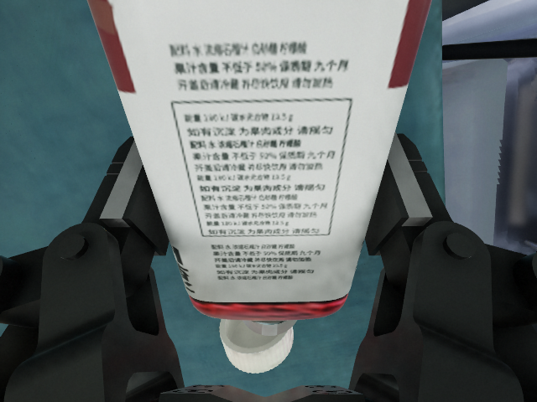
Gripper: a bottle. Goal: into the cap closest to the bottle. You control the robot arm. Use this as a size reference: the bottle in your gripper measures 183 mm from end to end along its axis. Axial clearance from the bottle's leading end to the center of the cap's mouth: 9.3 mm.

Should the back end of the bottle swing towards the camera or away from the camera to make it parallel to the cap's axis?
away
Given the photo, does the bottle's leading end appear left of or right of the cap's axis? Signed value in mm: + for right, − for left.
10
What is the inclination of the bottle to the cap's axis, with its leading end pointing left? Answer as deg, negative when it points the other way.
5.0
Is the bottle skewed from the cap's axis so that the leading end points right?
no
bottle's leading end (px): x=269, y=304
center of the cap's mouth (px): x=255, y=319
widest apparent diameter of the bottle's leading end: 61 px
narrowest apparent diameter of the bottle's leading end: 56 px
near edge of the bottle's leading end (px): x=276, y=335
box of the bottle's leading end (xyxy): [239, 279, 300, 335]
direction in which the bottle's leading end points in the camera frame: [0.02, 0.82, 0.57]
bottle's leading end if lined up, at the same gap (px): x=252, y=306
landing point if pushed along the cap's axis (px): x=272, y=317
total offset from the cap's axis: 10 mm
